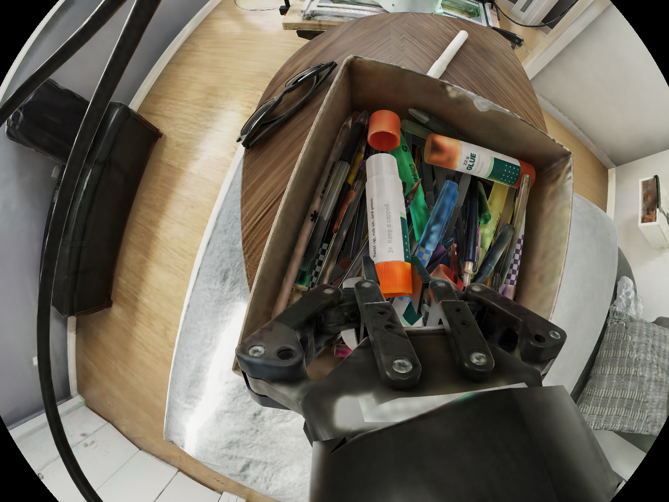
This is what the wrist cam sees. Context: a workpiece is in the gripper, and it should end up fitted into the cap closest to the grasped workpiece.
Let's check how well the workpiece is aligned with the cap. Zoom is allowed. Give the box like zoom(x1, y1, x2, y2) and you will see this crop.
zoom(260, 110, 470, 320)
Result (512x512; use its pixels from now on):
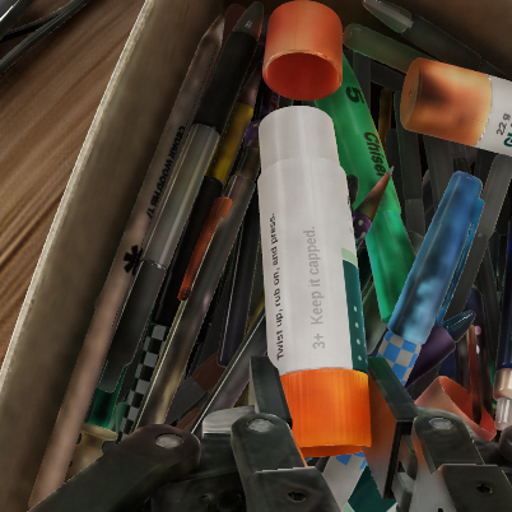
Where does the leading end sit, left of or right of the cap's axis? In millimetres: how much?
Left, 0.8 mm
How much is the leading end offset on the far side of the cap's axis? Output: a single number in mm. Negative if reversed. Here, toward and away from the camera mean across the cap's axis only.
+0.1
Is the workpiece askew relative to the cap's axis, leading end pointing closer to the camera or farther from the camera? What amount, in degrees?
Farther, 1 degree
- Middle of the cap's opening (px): (302, 76)
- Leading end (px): (295, 128)
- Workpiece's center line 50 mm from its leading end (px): (311, 275)
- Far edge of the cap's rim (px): (300, 99)
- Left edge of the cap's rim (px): (265, 73)
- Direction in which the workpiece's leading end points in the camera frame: [-0.01, -0.96, 0.29]
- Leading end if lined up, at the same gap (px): (298, 128)
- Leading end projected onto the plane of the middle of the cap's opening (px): (299, 76)
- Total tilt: 9 degrees
